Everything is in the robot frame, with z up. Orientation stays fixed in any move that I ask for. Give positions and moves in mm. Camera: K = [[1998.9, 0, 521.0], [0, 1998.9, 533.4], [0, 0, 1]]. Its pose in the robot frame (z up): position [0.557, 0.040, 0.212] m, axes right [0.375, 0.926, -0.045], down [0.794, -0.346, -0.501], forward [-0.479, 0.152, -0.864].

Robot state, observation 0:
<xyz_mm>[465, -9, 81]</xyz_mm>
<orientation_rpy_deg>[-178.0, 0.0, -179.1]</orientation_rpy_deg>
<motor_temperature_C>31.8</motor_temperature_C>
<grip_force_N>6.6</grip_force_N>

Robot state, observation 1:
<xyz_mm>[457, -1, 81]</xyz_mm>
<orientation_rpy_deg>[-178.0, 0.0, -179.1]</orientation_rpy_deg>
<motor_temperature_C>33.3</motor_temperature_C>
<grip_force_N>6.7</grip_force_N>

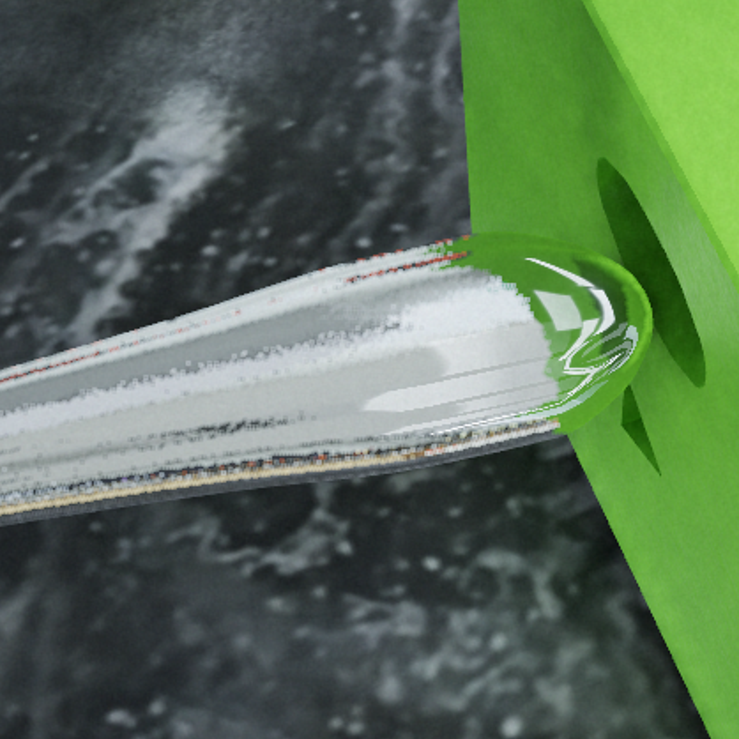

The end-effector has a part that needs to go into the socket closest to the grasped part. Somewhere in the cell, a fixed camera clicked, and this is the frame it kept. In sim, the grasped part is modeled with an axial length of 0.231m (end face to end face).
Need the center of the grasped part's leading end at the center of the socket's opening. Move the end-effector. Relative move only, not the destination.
[0, 1, 4]

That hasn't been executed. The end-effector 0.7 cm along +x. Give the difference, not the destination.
[7, 0, 0]

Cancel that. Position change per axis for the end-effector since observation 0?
[-8, 8, 0]

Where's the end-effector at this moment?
[457, -1, 81]
